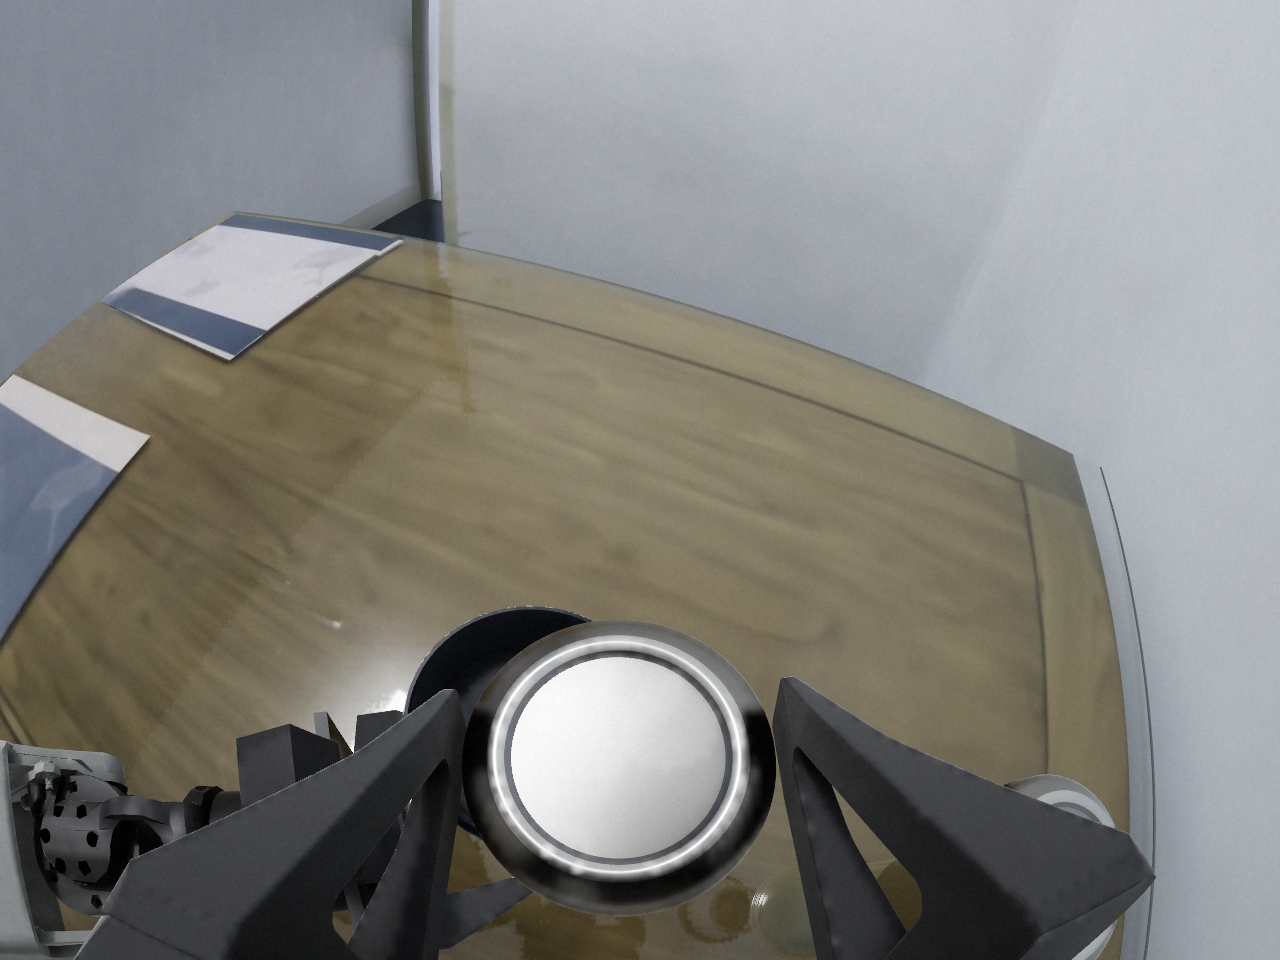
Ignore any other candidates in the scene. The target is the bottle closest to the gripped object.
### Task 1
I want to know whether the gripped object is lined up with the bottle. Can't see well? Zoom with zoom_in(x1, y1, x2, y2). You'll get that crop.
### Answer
zoom_in(150, 180, 930, 960)
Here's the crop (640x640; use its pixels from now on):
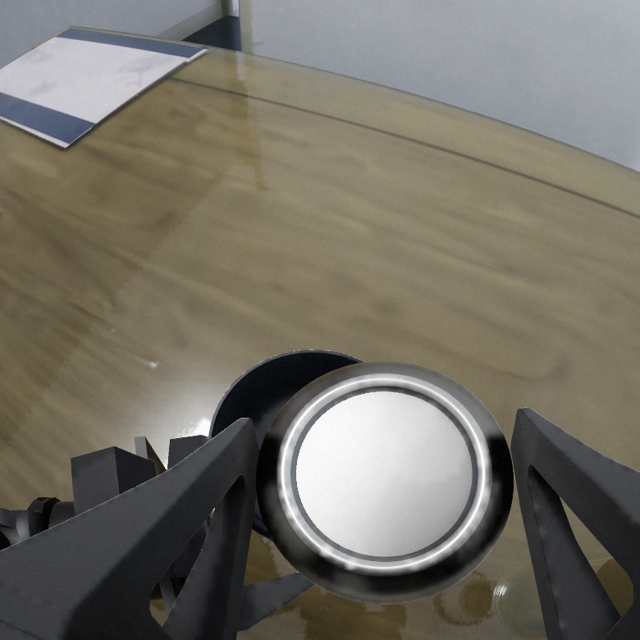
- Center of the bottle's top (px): (312, 441)
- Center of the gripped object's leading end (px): (384, 480)
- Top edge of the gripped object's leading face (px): (386, 369)
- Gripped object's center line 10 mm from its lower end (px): (384, 472)
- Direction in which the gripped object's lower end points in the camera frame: [-0.02, 0.65, 0.76]
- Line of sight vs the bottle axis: 18°
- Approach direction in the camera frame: [-0.11, 0.66, 0.74]
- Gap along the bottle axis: 5.8 mm
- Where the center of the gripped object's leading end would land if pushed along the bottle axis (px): (383, 485)
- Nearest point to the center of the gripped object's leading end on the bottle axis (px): (310, 435)
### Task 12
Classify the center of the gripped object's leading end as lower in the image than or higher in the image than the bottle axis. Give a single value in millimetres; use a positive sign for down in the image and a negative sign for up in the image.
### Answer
+11.3
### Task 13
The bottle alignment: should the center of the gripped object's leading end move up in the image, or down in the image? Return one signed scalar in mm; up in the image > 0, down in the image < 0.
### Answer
+11.3
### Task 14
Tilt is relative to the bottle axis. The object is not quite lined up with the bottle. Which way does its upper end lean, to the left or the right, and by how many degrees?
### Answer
To the left, 5°
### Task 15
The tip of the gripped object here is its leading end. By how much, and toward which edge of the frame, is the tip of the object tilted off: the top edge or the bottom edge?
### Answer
2° toward the top edge
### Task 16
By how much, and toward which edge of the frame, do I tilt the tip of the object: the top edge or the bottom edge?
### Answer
2° toward the bottom edge
